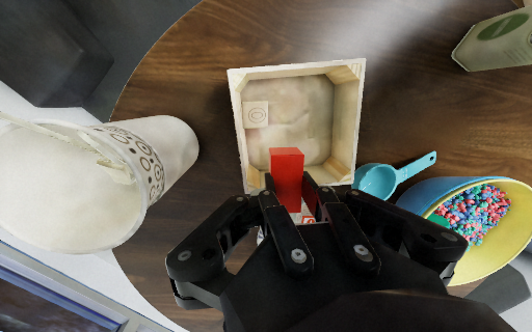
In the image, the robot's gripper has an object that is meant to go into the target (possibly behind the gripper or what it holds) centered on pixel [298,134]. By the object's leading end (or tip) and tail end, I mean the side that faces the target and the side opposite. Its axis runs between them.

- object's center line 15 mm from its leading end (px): (284, 180)
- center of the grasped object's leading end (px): (282, 174)
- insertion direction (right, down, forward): [-0.05, -0.35, 0.93]

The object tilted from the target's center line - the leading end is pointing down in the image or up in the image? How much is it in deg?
down, 1 degree

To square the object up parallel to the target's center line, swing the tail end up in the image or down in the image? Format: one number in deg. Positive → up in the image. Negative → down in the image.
-1
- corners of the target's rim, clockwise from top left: (231, 74), (361, 63), (350, 180), (247, 190)
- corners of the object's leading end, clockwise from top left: (268, 147), (297, 146), (295, 198), (269, 199)
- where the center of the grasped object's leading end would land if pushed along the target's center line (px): (280, 169)
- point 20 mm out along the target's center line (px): (303, 137)

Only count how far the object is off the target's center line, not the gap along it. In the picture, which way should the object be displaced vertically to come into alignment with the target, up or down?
Up
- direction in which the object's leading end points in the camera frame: [-0.07, -0.34, 0.94]
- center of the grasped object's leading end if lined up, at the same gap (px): (301, 136)
